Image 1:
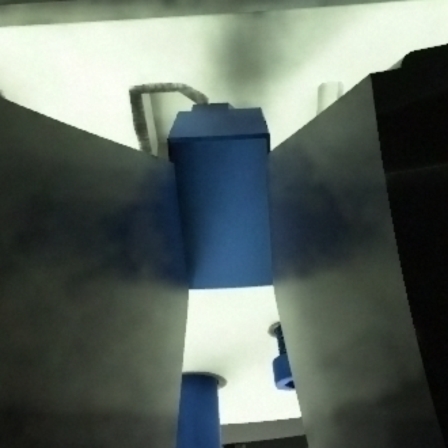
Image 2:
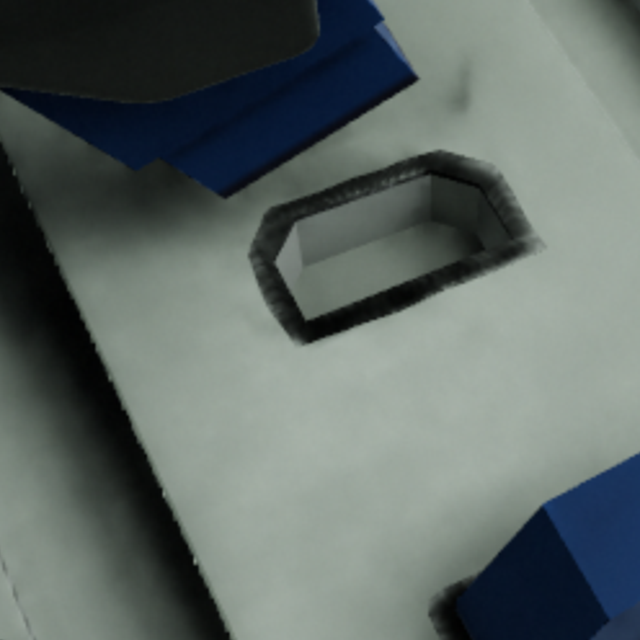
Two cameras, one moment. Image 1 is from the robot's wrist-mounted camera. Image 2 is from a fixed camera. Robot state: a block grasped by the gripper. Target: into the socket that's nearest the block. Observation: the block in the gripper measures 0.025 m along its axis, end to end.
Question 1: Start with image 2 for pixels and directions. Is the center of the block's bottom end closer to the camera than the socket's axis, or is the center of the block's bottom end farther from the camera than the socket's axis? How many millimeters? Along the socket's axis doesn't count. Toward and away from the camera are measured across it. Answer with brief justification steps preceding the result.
Image 2: leading end at [299, 98], socket at [389, 234]
Image 1: leading end at [224, 156], socket at [175, 133]
Let g be the gap along the axis, d the offset away from image 2's camera, and s the offset to the right in image 2
s ≈ -6.2 mm
In image 2 it looks 11.5 mm out along the axis: 0.54 g + 0.84 d + 0.04 s = 11.5
In image 1 it looks 8.3 mm across the axis (right is positive): 0.98 d - 0.2 s = 8.3
Solving: g = 10.5 mm, d = 7.2 mm
Answer: farther, 7.2 mm
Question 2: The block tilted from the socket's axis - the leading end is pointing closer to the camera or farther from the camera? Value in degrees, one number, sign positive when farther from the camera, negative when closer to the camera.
10
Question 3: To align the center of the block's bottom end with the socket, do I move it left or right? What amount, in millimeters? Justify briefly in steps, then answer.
Leading end at [299, 98], socket at [389, 234]
Gap along the axis ≈ 10.6 mm
Pushed straight in, it lands at [310, 172]
Its miss has a component of 73.7 px left
Scale that way ≈ 11.91 px/mm
Offset = 73.7 / 11.91 = 6.2 mm
Answer: right, 6.2 mm
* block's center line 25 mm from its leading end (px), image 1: [224, 218]
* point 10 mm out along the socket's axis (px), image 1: [173, 171]
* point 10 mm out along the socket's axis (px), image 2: [386, 168]
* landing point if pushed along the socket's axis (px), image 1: [221, 117]
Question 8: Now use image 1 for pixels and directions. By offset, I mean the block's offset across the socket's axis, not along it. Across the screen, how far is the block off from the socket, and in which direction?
8.5 mm to the right
